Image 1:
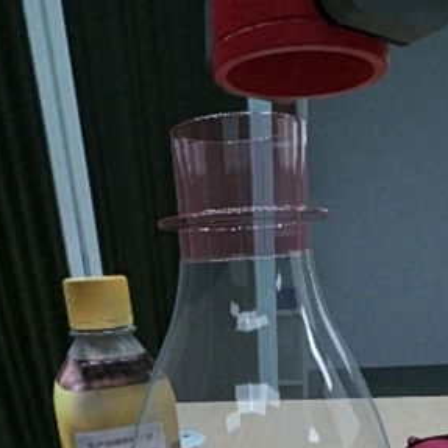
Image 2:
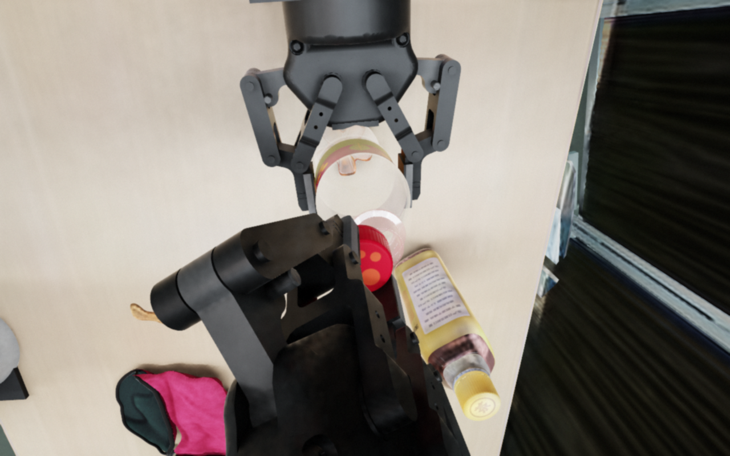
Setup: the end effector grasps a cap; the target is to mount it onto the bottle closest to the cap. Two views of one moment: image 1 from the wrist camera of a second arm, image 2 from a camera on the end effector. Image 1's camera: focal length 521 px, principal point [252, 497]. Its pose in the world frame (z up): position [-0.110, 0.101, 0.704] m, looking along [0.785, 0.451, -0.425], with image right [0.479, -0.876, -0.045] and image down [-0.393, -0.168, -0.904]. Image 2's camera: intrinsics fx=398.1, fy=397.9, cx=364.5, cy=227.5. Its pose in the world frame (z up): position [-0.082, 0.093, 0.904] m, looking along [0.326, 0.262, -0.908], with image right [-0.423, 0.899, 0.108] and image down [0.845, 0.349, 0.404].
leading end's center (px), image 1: [299, 76]
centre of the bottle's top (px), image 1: [238, 127]
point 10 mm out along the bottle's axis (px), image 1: [235, 58]
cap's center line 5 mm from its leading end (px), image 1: [300, 39]
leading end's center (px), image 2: [359, 252]
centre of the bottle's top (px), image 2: [380, 250]
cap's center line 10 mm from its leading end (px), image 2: [361, 261]
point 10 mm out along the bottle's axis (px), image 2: [383, 259]
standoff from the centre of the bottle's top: 6.2 mm
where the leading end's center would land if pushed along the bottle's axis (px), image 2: [358, 246]
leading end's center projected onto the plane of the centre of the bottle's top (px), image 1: [299, 120]
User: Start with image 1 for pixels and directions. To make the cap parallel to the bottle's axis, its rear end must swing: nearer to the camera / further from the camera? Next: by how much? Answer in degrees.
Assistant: 0°
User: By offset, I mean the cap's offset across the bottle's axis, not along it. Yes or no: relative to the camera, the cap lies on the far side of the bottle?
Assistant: No
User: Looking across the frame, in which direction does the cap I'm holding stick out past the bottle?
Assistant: To the right.
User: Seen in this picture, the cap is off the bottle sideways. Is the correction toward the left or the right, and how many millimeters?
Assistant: Toward the left, 11.0 mm
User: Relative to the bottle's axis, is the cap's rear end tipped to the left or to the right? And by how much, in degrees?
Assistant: 2° right
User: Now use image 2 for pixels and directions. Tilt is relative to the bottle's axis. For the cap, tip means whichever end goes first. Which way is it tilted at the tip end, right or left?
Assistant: right
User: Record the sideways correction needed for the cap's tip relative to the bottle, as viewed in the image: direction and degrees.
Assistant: Left, 2°
